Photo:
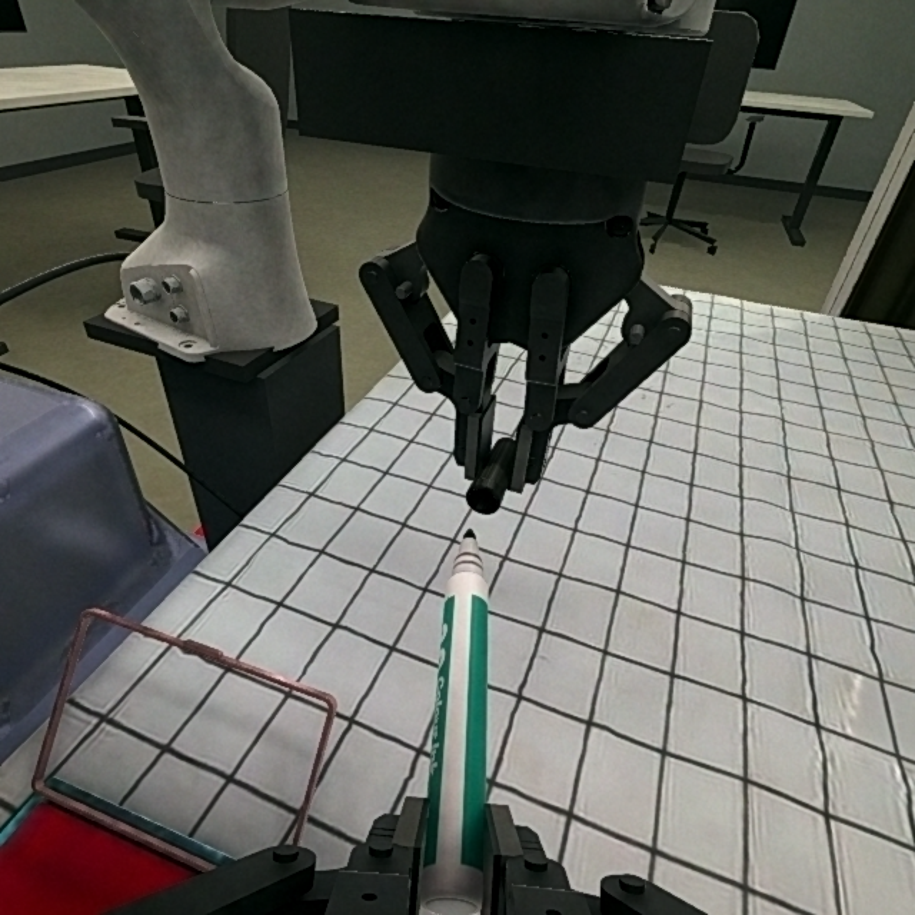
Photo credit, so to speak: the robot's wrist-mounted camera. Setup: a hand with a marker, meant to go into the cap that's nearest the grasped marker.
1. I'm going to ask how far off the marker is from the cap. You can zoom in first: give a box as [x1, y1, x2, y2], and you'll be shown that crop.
[430, 480, 580, 630]
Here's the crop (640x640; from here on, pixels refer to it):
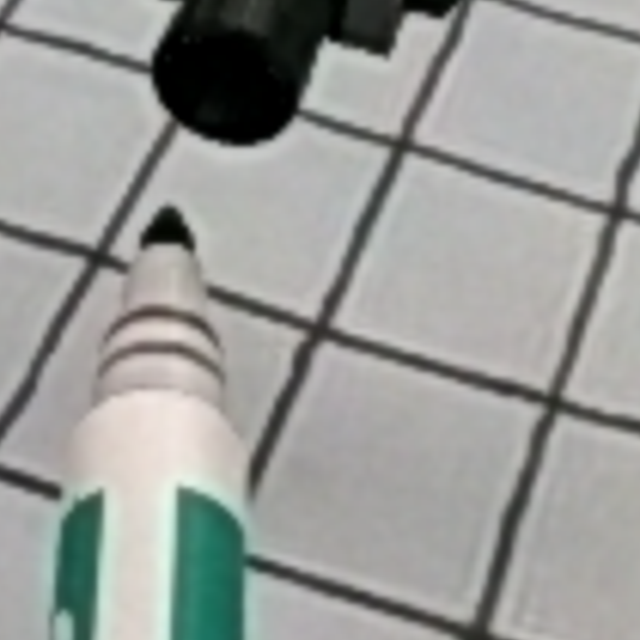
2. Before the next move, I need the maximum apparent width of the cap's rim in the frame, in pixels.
124
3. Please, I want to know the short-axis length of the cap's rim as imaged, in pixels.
92
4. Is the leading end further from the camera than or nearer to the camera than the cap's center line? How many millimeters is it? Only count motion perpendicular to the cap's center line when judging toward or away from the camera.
2.1 mm further
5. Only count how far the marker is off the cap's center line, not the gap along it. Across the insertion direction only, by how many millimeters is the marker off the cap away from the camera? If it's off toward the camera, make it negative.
+2.1 mm
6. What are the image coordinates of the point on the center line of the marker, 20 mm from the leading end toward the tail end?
(161, 361)
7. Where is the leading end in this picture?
(169, 209)
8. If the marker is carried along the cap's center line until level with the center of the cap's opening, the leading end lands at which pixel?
(219, 102)
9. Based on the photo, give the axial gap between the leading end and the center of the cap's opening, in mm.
17.3
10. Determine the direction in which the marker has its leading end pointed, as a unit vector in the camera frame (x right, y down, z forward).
[0.05, -0.61, 0.79]
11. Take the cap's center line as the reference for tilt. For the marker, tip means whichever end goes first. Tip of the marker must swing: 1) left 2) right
2
